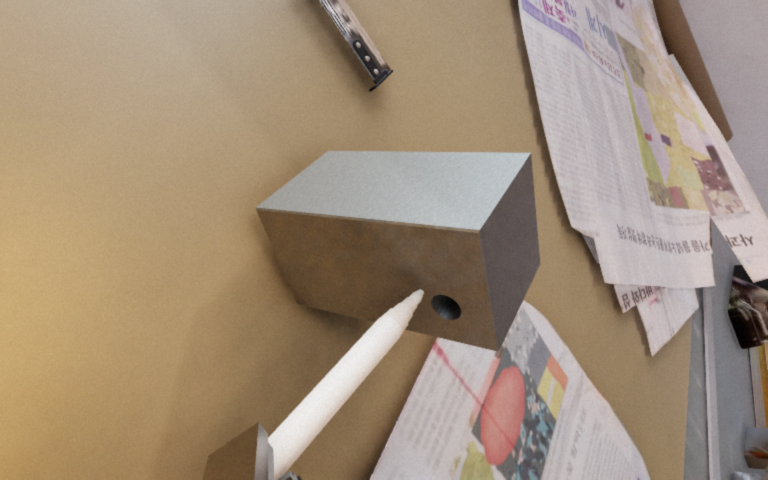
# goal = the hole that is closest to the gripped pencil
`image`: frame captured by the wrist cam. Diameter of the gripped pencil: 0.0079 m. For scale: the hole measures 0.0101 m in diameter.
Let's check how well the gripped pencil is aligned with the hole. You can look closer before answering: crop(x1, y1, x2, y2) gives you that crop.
crop(360, 220, 500, 360)
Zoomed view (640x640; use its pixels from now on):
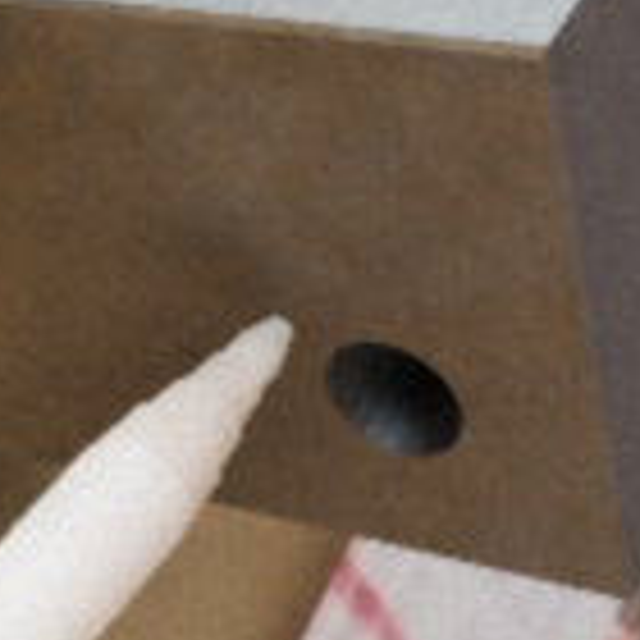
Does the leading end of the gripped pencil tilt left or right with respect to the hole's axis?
right
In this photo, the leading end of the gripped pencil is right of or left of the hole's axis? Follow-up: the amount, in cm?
left, 0.88 cm
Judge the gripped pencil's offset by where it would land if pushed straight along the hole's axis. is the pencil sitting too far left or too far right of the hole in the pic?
too far left
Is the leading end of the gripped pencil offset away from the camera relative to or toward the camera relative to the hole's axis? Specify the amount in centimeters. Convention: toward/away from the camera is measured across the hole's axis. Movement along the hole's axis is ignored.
toward, 0.28 cm
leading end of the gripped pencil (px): (283, 324)
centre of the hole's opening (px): (392, 399)
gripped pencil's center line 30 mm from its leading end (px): (15, 627)
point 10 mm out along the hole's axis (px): (329, 500)
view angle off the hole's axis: 50.7°
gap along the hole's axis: 0.21 cm
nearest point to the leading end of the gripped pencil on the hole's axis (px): (380, 420)
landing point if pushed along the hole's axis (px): (297, 304)
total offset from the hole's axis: 0.93 cm
